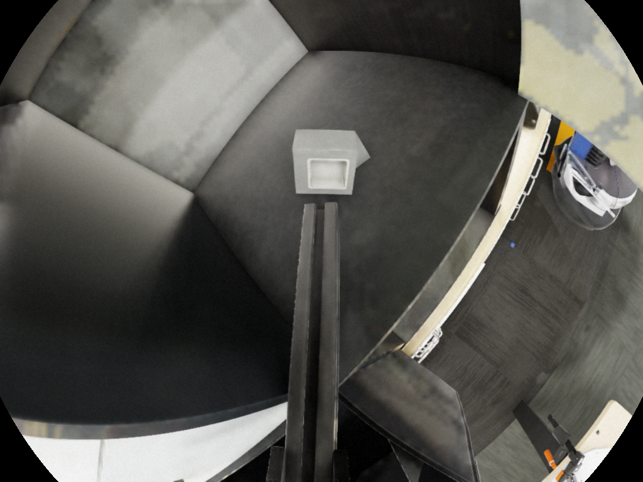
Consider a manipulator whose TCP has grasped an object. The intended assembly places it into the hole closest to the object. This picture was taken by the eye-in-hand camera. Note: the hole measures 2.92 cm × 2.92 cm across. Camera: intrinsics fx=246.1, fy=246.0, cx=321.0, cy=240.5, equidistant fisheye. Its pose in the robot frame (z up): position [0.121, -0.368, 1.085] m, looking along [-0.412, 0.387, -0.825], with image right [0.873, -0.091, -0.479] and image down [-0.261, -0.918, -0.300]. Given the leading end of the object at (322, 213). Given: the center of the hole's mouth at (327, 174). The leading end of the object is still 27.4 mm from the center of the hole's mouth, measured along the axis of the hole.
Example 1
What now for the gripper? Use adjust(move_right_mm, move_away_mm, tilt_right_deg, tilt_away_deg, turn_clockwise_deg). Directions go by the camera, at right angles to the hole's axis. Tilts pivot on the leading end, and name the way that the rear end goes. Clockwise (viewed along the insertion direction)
adjust(4.1, -17.3, 1, 0, 8)
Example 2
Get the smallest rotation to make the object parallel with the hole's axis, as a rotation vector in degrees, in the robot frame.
[1, 0, 1]
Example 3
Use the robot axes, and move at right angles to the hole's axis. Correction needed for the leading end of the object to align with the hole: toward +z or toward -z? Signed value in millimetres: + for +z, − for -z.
+12.9
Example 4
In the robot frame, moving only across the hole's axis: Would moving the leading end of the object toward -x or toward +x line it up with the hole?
+x
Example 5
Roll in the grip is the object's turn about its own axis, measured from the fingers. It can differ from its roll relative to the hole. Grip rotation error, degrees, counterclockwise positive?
+9°
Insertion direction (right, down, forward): [0.02, -0.83, 0.56]
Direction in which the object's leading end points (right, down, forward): [0.03, -0.82, 0.57]
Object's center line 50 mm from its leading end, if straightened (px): (321, 270)
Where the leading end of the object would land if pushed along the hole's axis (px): (322, 189)
